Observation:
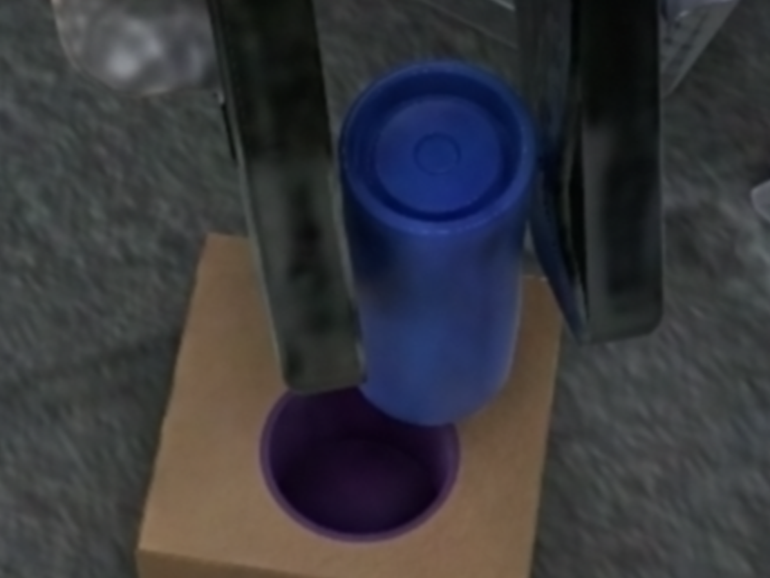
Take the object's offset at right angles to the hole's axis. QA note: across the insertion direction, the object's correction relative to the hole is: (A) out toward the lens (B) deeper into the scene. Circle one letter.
A

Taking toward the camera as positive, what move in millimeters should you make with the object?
5 mm

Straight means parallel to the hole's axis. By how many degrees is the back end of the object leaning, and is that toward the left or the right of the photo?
2°, toward the left.

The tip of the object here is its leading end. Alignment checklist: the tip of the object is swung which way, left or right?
right

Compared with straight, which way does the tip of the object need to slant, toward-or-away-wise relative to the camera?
Toward the camera

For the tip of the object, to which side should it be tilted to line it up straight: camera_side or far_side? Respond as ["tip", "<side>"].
["tip", "camera_side"]

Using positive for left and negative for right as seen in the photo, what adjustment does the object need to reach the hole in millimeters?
+6 mm

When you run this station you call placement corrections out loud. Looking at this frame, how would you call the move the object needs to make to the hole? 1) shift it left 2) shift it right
1

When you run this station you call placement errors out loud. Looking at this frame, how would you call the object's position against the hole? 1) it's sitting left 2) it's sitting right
2
